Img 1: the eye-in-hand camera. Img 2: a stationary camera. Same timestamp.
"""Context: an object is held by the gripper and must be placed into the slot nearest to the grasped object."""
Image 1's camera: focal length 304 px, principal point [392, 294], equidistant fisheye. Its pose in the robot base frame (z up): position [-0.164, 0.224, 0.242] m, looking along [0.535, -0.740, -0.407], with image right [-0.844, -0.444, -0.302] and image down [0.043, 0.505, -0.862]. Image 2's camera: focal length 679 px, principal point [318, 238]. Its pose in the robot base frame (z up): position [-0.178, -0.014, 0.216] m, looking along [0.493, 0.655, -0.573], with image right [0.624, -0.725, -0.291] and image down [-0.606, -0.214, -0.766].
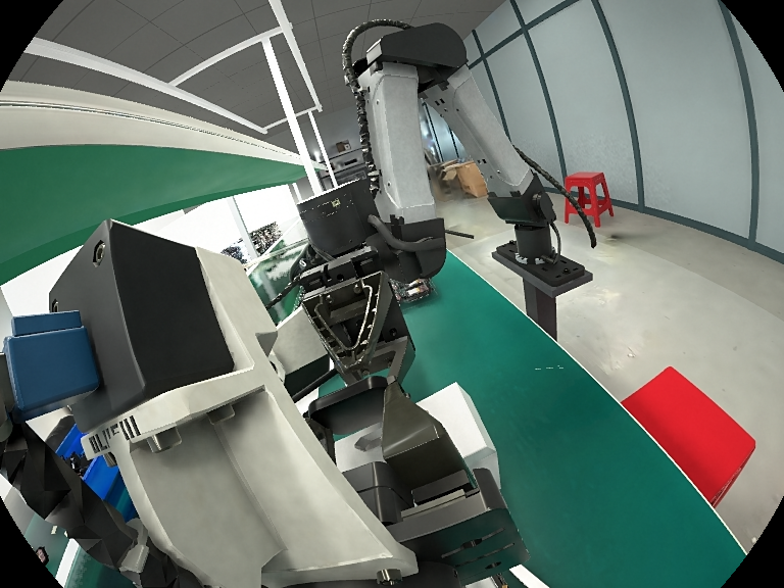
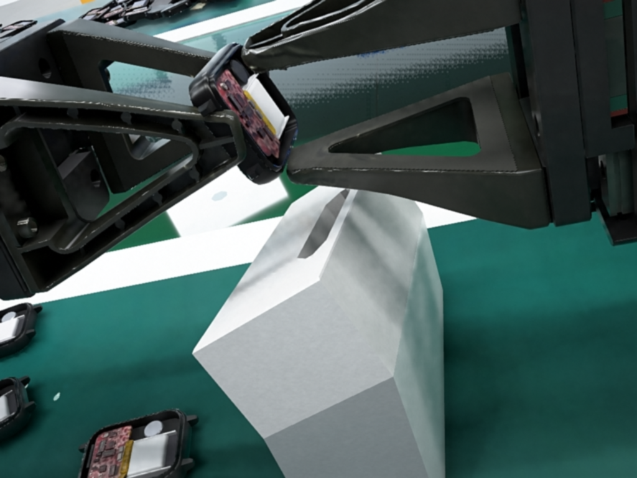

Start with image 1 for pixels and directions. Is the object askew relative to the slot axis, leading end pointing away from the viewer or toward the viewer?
away

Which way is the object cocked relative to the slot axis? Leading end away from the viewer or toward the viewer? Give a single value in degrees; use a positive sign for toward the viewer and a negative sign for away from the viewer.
-4

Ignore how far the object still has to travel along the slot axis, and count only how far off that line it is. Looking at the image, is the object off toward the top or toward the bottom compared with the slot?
It's off toward the top of the image.

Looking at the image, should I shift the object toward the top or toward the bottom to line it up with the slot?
Shift it toward the bottom of the image.
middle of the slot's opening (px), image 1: [390, 432]
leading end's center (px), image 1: [372, 420]
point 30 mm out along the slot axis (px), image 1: [365, 422]
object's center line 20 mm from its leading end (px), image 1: [356, 407]
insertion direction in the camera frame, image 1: [0.47, 0.54, 0.70]
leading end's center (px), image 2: [282, 158]
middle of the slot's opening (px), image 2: [325, 220]
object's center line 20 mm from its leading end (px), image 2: [245, 108]
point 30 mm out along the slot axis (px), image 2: [271, 148]
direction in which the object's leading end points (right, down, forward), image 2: [0.56, 0.74, 0.37]
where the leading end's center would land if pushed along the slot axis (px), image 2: [328, 221]
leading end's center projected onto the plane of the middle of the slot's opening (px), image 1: [392, 428]
